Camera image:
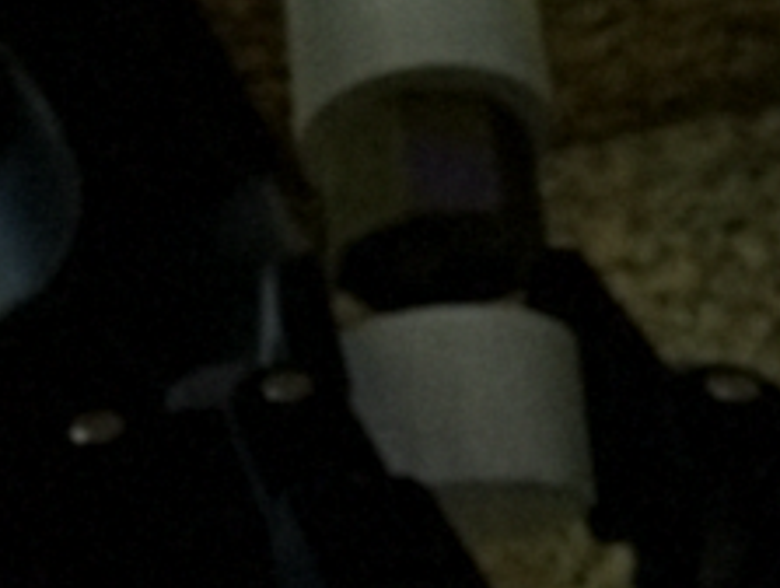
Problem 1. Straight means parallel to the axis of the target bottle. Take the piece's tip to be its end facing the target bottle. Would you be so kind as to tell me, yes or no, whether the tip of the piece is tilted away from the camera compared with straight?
No

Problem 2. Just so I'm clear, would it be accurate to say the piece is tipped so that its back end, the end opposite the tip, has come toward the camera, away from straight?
No

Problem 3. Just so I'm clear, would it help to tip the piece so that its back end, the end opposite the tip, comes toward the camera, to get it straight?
Yes

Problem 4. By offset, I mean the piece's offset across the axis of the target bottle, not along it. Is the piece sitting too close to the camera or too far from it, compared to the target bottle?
Too far
